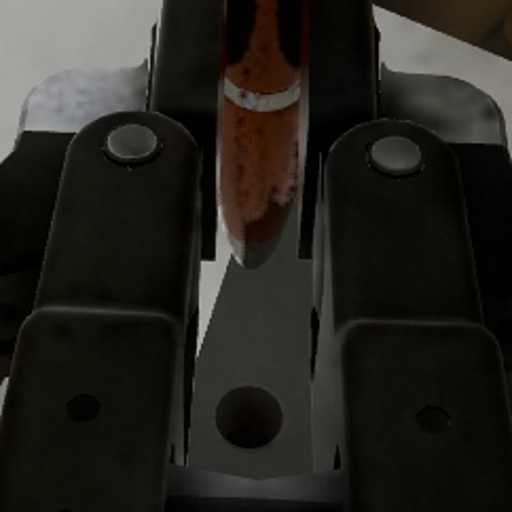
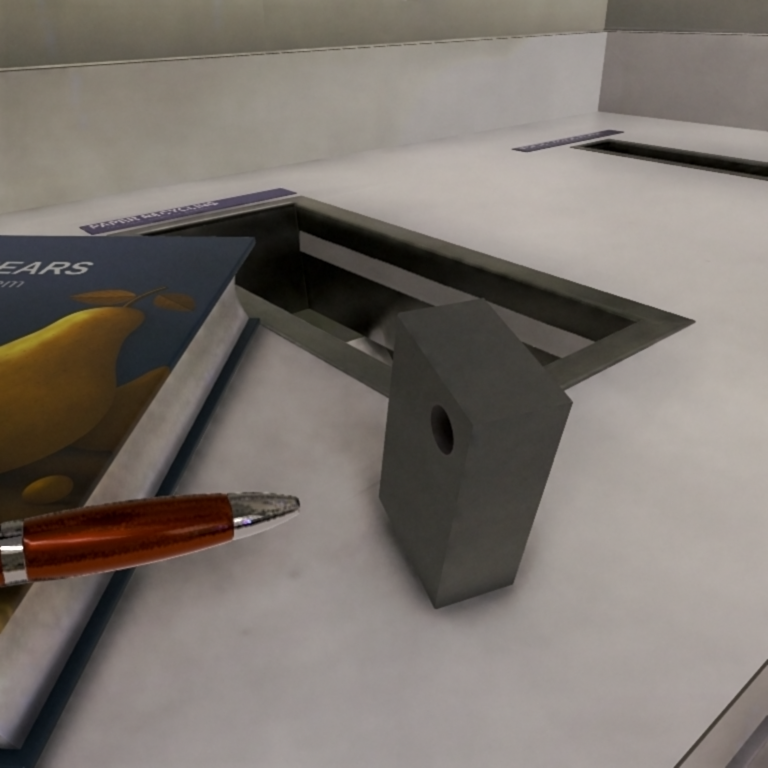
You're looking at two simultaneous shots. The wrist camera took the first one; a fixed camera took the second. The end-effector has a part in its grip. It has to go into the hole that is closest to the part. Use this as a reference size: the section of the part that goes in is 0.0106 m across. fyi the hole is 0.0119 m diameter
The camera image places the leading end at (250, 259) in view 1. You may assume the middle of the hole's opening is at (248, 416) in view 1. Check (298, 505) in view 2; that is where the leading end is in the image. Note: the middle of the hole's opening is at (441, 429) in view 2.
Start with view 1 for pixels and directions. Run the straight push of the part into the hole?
No. Swing the part's rear end 6.2 deg away from the camera, pivoting on its leading end. Shift the part 1.9 mm right and 9.6 mm towards the camera. Then slide it straight in.
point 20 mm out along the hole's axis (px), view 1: (254, 361)
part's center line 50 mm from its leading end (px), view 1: (264, 84)
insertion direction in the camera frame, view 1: [-0.03, 0.64, 0.77]
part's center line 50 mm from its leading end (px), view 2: (45, 547)
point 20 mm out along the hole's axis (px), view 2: (360, 448)
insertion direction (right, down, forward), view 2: [0.93, -0.19, 0.33]
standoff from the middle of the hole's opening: 35.1 mm
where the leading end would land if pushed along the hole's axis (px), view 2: (443, 468)
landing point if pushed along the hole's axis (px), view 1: (242, 366)

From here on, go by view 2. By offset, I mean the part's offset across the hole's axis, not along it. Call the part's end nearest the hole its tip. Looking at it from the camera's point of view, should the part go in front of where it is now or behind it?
front

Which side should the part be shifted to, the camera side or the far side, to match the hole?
The camera side, 4.7 mm.
